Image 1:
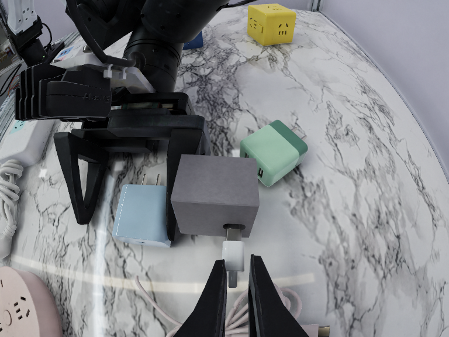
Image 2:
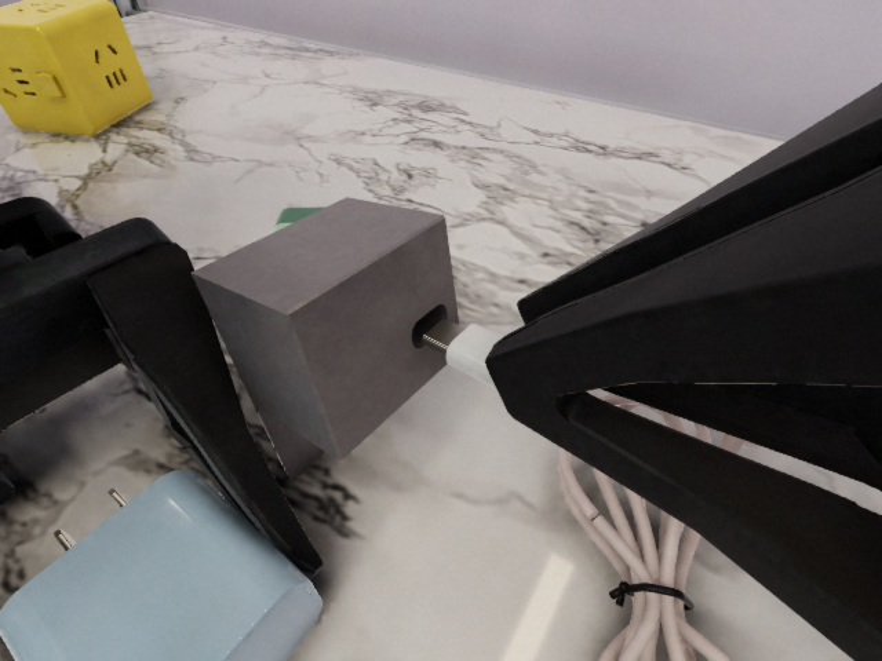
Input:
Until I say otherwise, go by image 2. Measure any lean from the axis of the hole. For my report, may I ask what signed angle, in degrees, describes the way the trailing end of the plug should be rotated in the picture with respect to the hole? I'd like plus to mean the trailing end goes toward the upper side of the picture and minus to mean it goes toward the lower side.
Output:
+4°
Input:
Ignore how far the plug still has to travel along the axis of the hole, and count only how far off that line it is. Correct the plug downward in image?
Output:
No
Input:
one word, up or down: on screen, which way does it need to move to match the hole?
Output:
up
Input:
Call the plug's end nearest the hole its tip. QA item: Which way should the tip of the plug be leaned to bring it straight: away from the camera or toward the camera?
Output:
The tip should be leaned 5° away from the camera.
